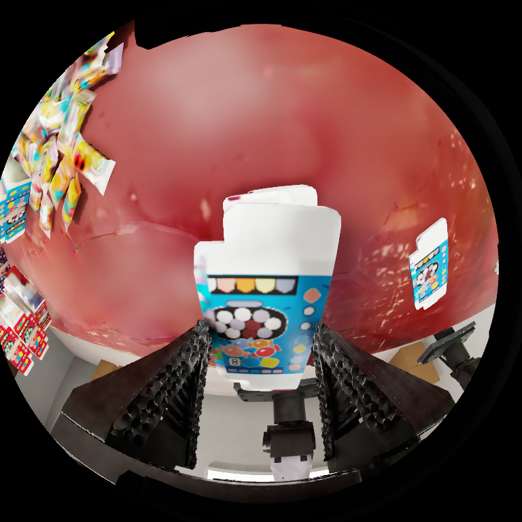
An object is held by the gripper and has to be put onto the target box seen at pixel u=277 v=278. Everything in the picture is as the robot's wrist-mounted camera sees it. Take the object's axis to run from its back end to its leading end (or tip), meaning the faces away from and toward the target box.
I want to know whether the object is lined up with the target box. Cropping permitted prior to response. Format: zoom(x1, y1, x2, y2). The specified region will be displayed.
zoom(130, 80, 450, 400)
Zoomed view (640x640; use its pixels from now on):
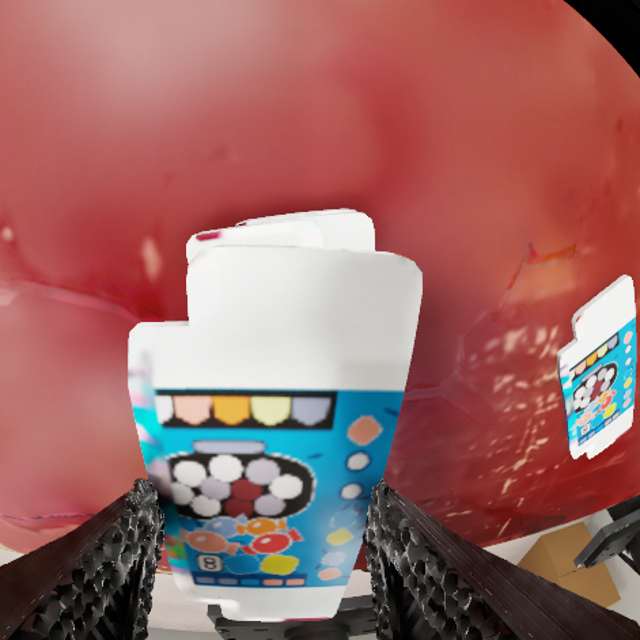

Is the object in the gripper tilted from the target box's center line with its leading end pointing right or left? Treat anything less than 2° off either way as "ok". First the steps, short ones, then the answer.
Leading end at (263, 507)
10 mm back along its center line: (262, 535)
If it were straight, that would be at (262, 538)
The difference has a component of 0.5 px right
At about 3.92 px/mm, that's 0.5 / 3.92 = 0.1 mm
Its back end leans asin(0.1 / 10) = 1° that way, so its leading end points left
So: ok

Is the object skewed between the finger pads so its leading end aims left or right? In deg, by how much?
Hard to tell from this view: probably between 11° left and 18° right. I'd look again from closer, or from another side.

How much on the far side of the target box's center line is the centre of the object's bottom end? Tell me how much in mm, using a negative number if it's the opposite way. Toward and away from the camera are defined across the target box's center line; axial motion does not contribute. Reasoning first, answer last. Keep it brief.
Leading end at (263, 507), target box at (296, 395)
Gap along the axis ≈ 57.0 mm
Pushed straight on, it lands at (264, 384)
Its miss has a component of 13.0 px closer to the camera
Scale that way ≈ 2.03 px/mm
Offset = 13.0 / 2.03 = 6.4 mm
So: -6.4

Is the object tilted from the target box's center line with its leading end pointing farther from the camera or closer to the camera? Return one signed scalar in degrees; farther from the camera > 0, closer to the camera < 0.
7

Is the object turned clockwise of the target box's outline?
Yes.

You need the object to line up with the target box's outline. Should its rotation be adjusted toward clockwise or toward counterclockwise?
It should be adjusted toward counterclockwise.

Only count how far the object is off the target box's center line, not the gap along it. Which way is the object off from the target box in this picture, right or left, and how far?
Left, 12.0 mm
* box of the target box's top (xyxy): [191, 221, 371, 501]
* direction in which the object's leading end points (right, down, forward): [0.01, -0.43, 0.90]
